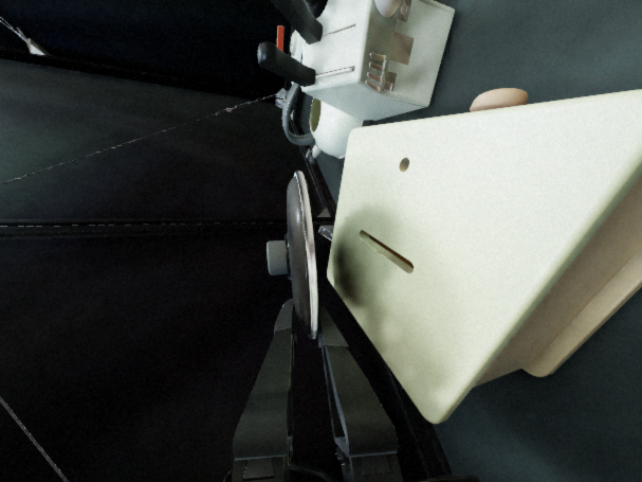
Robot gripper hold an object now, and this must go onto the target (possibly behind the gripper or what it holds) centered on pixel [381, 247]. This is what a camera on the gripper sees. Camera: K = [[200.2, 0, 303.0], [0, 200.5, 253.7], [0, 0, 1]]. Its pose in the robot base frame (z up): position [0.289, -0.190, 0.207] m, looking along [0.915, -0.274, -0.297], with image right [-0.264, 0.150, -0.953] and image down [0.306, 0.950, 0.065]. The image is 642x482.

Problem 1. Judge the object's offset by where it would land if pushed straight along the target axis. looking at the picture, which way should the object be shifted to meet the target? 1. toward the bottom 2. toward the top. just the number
2
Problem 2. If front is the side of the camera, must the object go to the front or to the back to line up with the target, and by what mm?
To the front, 32.1 mm.
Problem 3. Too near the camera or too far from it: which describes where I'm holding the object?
Too far from it.
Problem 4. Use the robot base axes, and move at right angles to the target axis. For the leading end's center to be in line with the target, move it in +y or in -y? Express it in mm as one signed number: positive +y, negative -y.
7.8
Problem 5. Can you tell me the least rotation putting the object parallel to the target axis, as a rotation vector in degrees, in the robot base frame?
[-3, -13, 0]
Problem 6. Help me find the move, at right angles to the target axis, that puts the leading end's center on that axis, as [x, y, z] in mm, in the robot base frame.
[-31.1, 7.8, 0.0]
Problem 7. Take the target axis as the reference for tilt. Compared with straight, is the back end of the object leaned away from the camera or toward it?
Away from the camera
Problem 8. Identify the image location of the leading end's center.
(307, 254)
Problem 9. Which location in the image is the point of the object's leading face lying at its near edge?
(318, 254)
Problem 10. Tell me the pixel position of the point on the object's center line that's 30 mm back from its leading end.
(269, 257)
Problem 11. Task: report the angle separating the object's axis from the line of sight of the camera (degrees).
85 degrees
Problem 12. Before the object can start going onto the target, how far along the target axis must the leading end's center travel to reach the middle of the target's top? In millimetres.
43.3 mm
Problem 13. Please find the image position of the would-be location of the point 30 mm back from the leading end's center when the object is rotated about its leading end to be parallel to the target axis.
(269, 257)
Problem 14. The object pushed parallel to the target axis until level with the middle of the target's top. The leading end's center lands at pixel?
(356, 251)
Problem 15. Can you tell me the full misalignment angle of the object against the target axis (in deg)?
13 degrees
